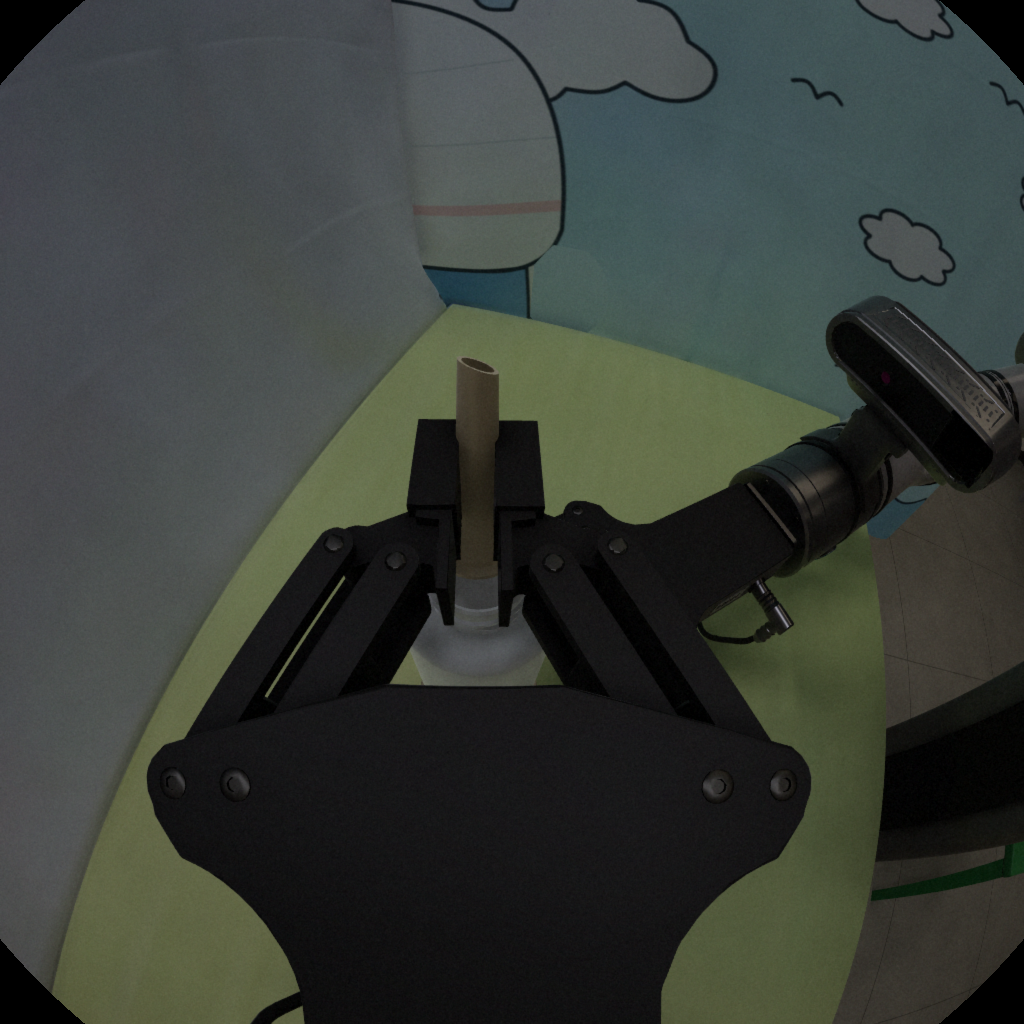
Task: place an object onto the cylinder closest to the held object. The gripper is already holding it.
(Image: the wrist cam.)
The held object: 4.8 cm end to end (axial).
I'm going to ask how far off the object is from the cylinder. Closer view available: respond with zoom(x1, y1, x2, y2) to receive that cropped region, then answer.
zoom(260, 290, 710, 740)
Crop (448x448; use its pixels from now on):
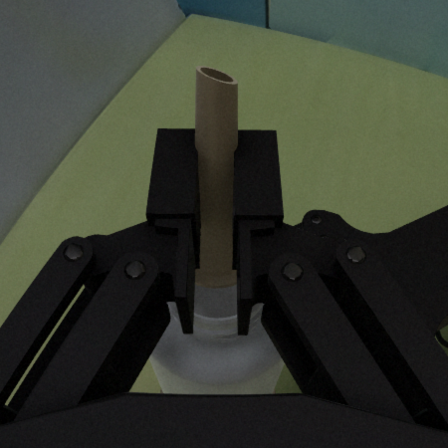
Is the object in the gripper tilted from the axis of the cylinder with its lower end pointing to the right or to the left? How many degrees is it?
0 degrees
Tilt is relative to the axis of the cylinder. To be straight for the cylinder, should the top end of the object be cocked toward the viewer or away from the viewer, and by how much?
Toward the viewer, 2°
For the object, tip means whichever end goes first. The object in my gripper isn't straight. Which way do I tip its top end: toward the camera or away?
Toward the camera.
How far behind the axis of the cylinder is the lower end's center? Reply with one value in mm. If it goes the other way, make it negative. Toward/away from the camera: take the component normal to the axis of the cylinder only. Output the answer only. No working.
6.5
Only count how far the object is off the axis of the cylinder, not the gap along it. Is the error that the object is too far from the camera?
Yes
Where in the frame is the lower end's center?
[216, 247]
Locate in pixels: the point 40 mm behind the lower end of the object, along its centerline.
[216, 106]
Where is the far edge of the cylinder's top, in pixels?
[217, 232]
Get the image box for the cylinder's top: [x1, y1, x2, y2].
[165, 232, 269, 322]
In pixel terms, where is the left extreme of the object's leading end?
[169, 247]
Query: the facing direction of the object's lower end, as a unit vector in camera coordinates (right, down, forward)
[-0.06, 0.63, 0.78]
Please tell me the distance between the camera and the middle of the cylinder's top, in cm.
10.3 cm
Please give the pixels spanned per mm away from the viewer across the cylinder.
3.8
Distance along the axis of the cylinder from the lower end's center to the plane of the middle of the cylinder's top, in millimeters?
1.2 mm
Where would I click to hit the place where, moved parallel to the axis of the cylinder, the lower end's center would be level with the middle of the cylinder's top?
[216, 250]
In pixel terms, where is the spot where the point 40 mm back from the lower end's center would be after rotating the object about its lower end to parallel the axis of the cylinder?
[217, 112]
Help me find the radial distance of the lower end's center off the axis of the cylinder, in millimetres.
6.5 mm
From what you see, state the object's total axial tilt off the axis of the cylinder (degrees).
2 degrees
